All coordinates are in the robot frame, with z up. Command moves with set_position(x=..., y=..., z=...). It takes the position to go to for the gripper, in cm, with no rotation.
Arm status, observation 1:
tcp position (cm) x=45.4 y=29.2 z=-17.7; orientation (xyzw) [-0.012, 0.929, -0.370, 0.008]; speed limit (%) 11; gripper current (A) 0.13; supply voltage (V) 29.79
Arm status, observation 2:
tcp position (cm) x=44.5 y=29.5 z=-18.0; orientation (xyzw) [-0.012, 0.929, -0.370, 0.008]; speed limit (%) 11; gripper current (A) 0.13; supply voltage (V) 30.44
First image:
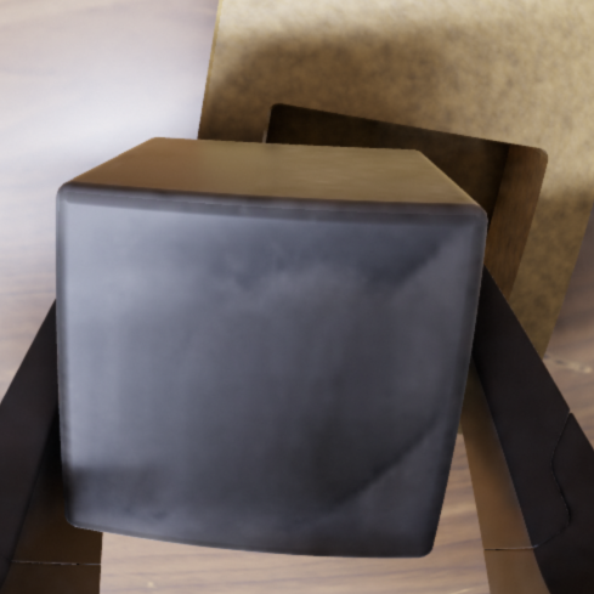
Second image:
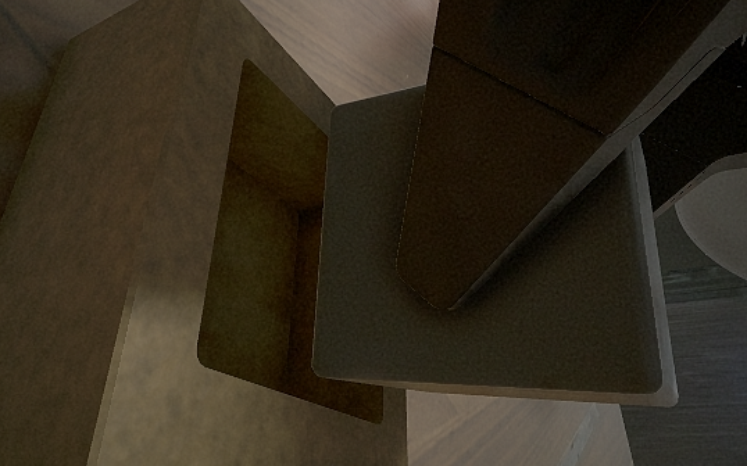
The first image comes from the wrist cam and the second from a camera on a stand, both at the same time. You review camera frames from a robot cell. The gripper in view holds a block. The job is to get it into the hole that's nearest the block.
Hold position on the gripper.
set_position(x=44.5, y=29.5, z=-18.0)
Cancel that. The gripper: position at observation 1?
x=45.4 y=29.2 z=-17.7
